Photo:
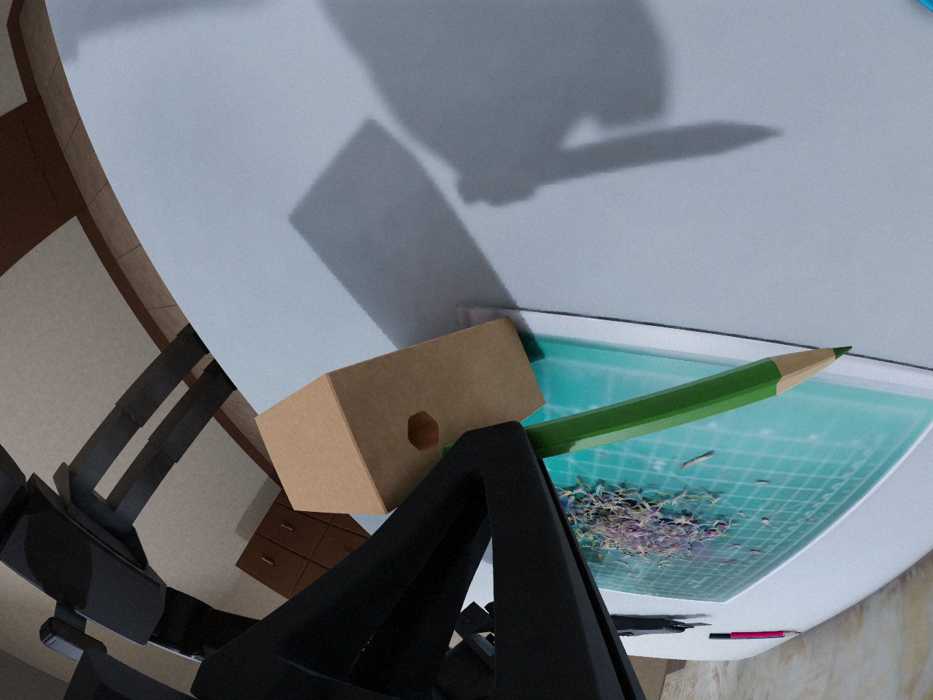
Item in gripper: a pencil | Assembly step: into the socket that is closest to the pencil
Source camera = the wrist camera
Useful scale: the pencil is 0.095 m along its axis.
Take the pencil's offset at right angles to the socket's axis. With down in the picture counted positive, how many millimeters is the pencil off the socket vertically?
8 mm
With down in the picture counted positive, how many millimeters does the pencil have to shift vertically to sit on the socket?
-8 mm
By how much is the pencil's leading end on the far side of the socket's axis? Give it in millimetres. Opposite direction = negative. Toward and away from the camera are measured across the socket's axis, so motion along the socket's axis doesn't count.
2
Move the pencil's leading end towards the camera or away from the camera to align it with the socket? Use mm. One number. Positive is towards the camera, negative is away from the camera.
2
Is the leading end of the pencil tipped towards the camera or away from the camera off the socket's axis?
Towards
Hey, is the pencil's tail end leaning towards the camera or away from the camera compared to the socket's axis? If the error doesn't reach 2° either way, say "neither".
Away
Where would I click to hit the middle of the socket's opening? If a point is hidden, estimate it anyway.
(423, 431)
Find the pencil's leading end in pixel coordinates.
(449, 459)
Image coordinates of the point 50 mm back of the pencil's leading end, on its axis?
(658, 411)
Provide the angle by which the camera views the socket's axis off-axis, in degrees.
40°
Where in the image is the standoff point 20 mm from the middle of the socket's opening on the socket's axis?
(480, 416)
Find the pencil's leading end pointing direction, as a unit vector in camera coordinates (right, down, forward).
[-0.85, 0.28, 0.44]
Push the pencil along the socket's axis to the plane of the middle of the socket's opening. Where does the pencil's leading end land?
(434, 461)
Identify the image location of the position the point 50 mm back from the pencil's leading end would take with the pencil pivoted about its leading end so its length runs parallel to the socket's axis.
(646, 416)
